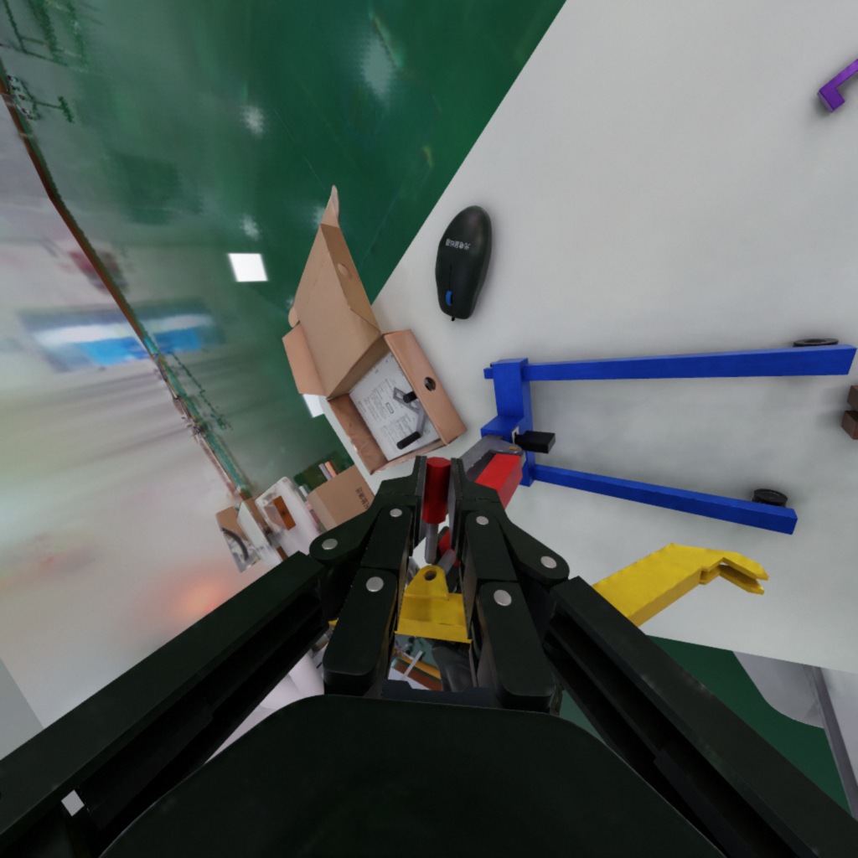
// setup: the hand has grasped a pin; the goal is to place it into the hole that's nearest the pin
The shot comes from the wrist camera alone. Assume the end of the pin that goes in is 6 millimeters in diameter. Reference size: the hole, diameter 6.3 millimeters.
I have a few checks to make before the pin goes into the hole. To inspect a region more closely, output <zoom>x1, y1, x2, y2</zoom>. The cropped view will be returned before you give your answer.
<zoom>380, 480, 500, 600</zoom>
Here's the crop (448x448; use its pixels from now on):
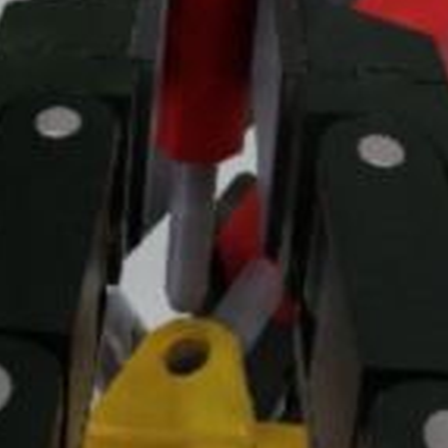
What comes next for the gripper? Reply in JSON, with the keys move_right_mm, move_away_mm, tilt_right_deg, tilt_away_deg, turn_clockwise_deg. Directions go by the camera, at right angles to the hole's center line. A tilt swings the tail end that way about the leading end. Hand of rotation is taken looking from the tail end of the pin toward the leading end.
{"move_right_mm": -1.7, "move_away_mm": 2.4, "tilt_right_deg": -15, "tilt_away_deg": -2, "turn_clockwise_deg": 0}
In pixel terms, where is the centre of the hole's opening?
[184, 353]
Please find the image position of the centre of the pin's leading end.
[184, 302]
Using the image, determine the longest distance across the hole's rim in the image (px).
44 px
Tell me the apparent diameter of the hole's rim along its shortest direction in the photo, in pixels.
36 px
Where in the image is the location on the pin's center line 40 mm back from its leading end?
[206, 44]
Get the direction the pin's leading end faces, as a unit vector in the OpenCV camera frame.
[-0.07, 0.96, 0.26]
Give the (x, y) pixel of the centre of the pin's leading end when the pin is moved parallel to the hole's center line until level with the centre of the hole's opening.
[199, 363]
